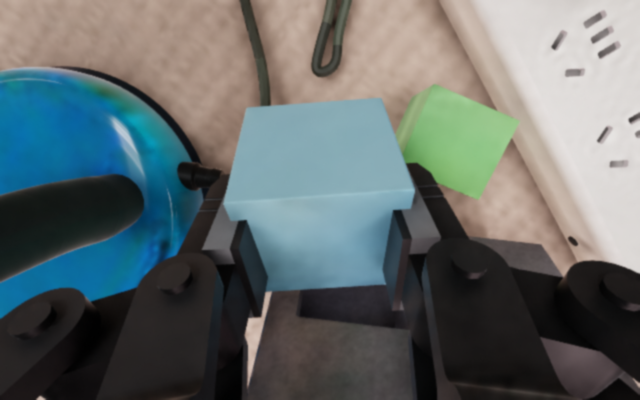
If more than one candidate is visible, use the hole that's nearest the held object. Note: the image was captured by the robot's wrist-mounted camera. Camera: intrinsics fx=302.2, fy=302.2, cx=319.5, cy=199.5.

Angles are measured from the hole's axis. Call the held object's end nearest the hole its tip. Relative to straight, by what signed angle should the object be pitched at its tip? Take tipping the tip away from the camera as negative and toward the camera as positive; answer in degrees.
+11°
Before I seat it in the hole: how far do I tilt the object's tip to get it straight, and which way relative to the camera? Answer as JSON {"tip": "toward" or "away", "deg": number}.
{"tip": "toward", "deg": 11}
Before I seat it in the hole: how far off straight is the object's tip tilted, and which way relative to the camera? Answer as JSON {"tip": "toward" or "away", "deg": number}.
{"tip": "away", "deg": 11}
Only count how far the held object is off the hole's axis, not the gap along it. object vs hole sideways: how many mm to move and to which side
12.1 mm, right
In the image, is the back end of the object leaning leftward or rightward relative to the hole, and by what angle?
Leftward, 5°
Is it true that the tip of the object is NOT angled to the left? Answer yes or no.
yes
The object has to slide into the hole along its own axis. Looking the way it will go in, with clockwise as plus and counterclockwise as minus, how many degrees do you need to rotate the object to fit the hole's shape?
+7°
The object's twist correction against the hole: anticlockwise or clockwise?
The twist correction is clockwise.
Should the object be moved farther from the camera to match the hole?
Yes
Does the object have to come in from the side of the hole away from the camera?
No
